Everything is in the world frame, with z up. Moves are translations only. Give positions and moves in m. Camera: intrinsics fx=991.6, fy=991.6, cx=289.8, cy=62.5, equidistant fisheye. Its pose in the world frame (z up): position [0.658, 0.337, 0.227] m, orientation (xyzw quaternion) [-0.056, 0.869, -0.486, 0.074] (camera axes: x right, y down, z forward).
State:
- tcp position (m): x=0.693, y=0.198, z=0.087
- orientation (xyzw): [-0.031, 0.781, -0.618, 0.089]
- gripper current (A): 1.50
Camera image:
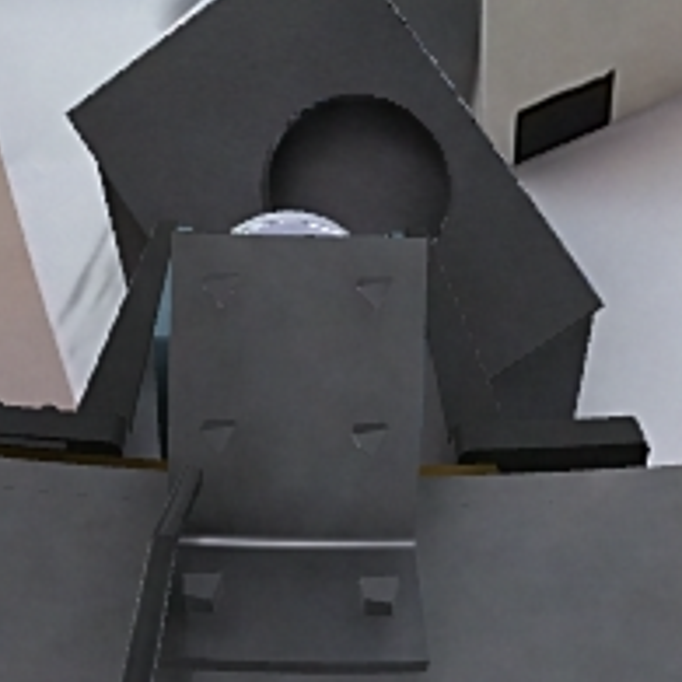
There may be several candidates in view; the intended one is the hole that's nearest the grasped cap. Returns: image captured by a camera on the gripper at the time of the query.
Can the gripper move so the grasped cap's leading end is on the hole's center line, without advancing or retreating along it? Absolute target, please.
x=0.681, y=0.186, z=0.107
